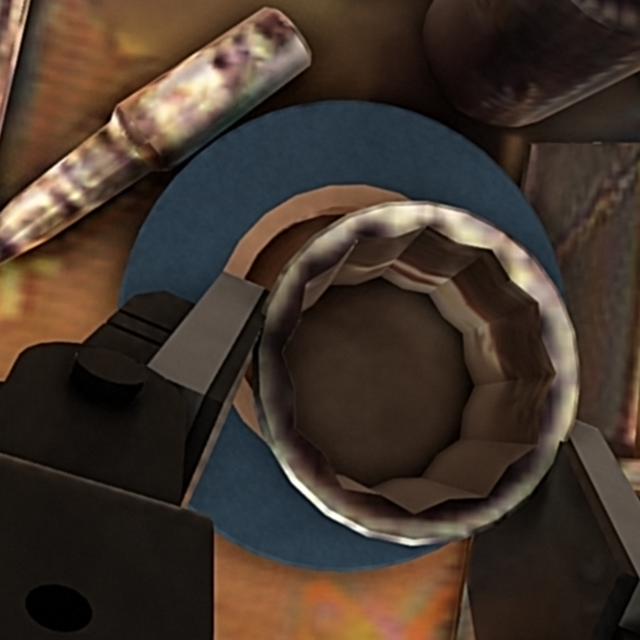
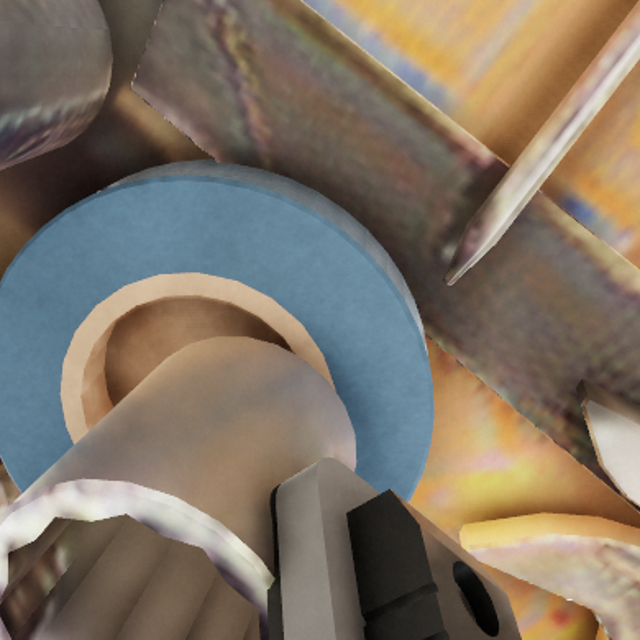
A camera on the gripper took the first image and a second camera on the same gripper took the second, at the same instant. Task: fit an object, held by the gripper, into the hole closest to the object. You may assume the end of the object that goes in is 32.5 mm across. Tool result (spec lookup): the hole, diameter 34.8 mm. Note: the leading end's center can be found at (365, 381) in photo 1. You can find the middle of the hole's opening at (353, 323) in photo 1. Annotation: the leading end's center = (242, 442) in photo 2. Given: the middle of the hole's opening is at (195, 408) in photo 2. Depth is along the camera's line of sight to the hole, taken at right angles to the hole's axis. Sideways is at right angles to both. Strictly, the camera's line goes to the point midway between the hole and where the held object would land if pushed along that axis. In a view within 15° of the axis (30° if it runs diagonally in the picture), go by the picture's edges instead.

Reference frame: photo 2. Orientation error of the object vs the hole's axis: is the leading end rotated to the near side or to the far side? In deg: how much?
3 degrees to the near side
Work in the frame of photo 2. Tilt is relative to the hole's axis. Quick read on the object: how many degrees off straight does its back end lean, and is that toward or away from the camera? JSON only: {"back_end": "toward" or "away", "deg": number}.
{"back_end": "away", "deg": 3}
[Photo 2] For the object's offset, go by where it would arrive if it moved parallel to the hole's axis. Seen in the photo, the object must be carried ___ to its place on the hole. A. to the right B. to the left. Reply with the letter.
B
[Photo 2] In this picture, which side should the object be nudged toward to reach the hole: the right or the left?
It should be nudged toward the left.
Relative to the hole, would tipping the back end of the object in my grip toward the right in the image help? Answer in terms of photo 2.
Yes
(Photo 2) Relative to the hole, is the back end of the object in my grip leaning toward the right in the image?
No
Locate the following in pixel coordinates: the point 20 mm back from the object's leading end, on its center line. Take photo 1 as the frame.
(388, 374)
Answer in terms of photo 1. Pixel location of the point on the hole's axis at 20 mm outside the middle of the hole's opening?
(382, 322)
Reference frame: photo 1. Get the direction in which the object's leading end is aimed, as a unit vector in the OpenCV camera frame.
[-0.14, 0.31, 0.94]
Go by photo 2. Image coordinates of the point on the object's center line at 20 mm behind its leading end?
(197, 521)
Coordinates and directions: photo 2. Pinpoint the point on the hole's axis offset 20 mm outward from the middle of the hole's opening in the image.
(159, 479)
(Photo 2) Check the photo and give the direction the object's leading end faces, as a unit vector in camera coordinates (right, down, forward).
[0.28, -0.32, 0.91]
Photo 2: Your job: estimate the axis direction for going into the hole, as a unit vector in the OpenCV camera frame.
[0.17, -0.32, 0.93]
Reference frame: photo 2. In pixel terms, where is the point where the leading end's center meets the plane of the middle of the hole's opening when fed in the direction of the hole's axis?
(246, 430)
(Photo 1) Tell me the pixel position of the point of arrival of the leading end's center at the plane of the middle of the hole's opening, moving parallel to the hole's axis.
(360, 380)
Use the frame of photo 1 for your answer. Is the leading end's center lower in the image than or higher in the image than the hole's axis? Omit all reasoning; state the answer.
Lower
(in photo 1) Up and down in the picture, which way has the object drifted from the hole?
Down
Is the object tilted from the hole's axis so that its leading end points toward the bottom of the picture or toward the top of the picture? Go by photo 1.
Down
